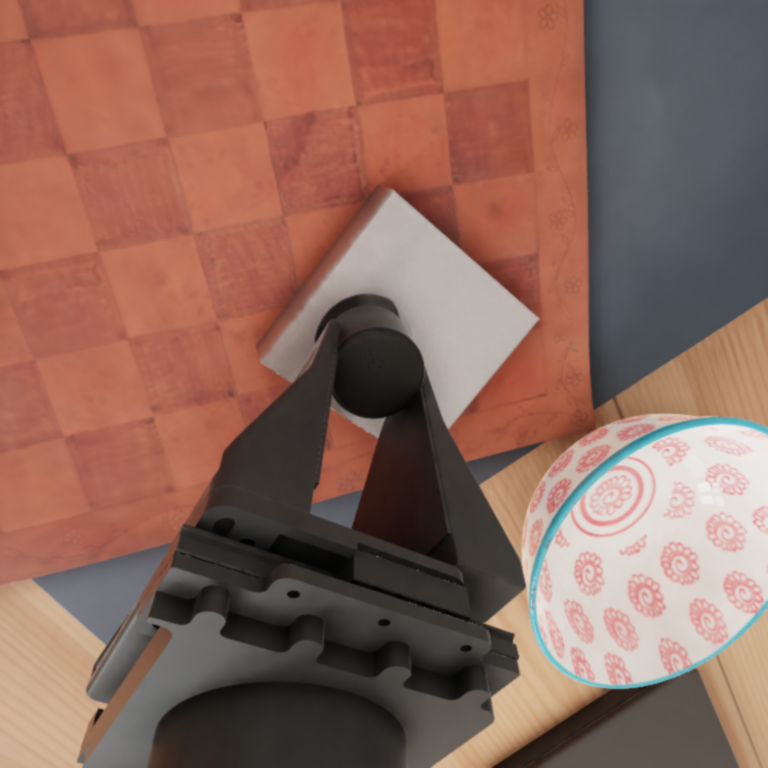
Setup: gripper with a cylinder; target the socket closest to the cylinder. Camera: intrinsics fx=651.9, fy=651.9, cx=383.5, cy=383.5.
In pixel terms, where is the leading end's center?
(366, 347)
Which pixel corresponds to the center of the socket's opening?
(364, 342)
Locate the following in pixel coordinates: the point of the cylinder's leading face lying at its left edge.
(322, 349)
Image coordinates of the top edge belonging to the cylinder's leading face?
(366, 305)
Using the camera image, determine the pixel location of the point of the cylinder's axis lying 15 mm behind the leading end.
(373, 364)
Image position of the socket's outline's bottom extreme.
(364, 389)
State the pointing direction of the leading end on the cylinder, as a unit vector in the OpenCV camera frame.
[-0.15, -0.40, 0.90]
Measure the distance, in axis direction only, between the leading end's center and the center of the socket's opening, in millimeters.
4.5
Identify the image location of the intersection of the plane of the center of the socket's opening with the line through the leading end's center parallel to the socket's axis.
(363, 343)
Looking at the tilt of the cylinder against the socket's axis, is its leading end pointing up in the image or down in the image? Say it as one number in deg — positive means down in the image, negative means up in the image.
-2.1
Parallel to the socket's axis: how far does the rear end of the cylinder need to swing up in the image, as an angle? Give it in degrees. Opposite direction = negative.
2.1
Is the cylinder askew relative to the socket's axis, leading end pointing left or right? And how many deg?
6.6° right
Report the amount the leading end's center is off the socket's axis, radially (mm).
0.3
